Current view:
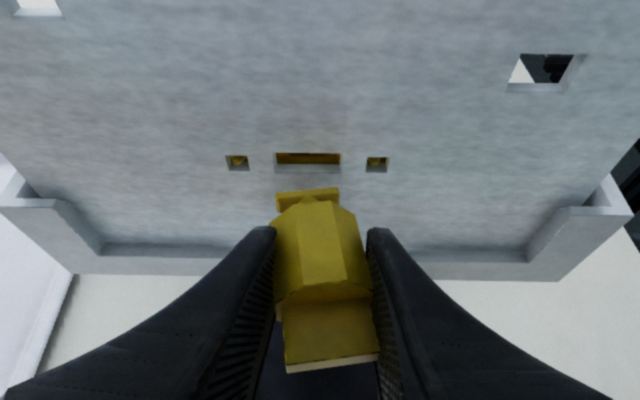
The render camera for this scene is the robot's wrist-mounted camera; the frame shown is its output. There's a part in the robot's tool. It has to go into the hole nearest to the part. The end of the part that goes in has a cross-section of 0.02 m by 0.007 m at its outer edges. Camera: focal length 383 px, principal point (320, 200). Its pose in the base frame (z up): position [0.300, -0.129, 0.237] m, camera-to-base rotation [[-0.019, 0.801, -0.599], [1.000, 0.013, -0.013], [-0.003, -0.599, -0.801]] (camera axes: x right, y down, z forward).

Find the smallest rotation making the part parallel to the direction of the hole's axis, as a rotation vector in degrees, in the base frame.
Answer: [0, 1, -9]
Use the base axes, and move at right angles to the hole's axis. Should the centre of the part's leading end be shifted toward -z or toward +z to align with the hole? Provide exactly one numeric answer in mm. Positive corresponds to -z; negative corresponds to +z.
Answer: -4
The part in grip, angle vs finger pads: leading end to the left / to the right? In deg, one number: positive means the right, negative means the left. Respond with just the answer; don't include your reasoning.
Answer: -9
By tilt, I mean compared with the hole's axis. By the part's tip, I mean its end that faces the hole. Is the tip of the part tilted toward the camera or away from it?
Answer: away
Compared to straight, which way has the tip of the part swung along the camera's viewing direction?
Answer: Away from the camera
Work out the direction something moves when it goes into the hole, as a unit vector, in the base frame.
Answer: [-1.00, 0.00, -0.04]
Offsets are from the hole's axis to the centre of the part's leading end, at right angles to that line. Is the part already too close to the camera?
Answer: No
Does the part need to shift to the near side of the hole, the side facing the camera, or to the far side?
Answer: near
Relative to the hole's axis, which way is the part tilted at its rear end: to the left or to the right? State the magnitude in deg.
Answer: right, 9°
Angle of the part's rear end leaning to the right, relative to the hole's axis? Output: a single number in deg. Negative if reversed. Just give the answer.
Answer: 9
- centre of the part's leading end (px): (306, 194)
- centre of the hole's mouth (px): (307, 164)
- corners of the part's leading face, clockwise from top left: (274, 190), (338, 184), (336, 199), (276, 204)
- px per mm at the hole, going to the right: 3.0
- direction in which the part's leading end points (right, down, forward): [-0.14, -0.75, 0.64]
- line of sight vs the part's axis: 49°
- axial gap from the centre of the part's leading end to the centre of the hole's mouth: 10 mm
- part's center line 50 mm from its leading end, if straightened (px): (298, 355)
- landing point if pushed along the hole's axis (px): (307, 172)
